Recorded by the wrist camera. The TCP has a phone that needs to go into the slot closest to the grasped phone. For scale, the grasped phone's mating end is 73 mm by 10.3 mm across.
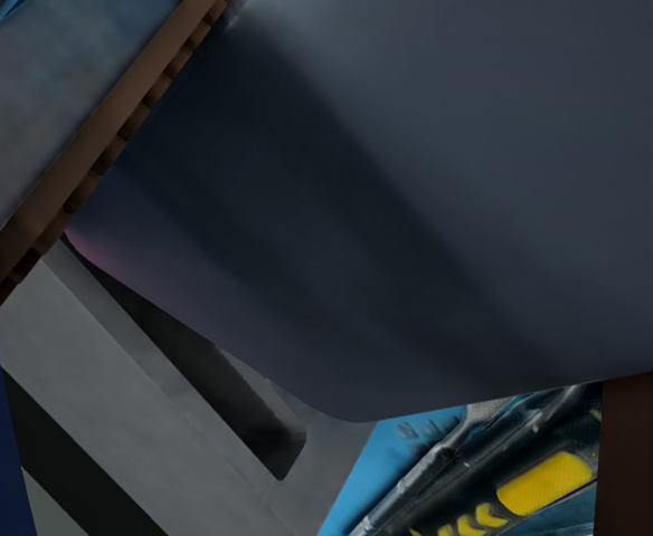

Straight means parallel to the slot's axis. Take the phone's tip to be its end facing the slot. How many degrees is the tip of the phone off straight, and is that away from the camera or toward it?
11°, away from the camera

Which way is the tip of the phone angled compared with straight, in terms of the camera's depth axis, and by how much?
Away from the camera, 11°

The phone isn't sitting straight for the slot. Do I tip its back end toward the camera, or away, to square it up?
Away

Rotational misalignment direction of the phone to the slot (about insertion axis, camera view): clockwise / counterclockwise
counterclockwise

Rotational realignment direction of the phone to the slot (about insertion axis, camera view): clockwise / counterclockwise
clockwise

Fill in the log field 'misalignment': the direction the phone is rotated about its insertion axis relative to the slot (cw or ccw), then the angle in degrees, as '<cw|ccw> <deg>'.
ccw 12

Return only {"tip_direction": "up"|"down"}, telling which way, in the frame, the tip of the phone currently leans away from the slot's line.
{"tip_direction": "down"}

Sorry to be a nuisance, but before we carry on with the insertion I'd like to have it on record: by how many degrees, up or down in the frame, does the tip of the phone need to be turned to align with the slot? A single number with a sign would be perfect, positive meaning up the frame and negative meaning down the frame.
+4°

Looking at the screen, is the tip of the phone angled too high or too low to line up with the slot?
Too low

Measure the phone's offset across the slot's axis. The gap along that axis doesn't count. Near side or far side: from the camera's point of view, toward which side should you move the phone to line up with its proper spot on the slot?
Near side

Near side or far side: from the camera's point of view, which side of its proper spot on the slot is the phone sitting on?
Far side
